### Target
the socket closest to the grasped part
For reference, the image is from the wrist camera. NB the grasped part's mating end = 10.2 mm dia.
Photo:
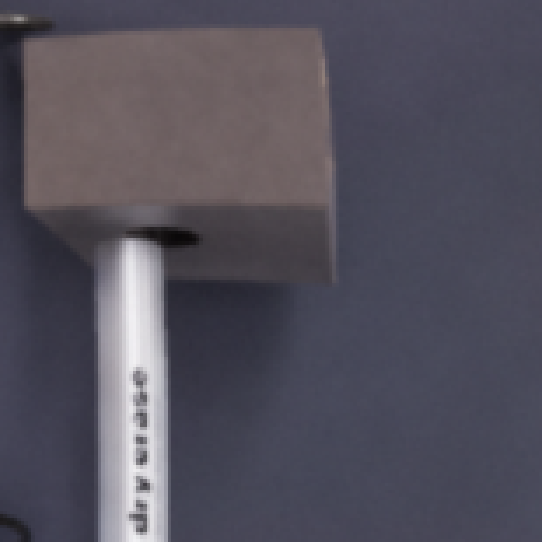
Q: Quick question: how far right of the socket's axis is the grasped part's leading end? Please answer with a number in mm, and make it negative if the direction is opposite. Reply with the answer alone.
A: -5.2

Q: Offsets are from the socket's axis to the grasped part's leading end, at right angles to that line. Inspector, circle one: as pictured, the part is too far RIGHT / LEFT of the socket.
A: Left

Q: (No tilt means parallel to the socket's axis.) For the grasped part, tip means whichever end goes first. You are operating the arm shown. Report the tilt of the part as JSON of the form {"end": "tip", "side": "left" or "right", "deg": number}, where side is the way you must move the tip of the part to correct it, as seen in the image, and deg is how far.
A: {"end": "tip", "side": "right", "deg": 2}

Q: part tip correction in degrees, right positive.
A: 2

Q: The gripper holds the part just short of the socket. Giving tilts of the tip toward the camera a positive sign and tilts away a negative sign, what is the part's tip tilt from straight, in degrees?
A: -6°

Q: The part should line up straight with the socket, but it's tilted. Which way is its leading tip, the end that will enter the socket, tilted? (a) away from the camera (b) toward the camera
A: a

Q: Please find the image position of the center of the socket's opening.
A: (162, 237)

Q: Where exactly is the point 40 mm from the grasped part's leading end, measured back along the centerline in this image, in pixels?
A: (133, 496)

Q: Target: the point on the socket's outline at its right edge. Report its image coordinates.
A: (201, 239)

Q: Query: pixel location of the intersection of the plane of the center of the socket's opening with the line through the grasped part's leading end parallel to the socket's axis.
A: (128, 232)

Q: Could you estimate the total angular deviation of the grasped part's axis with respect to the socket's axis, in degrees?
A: 6°
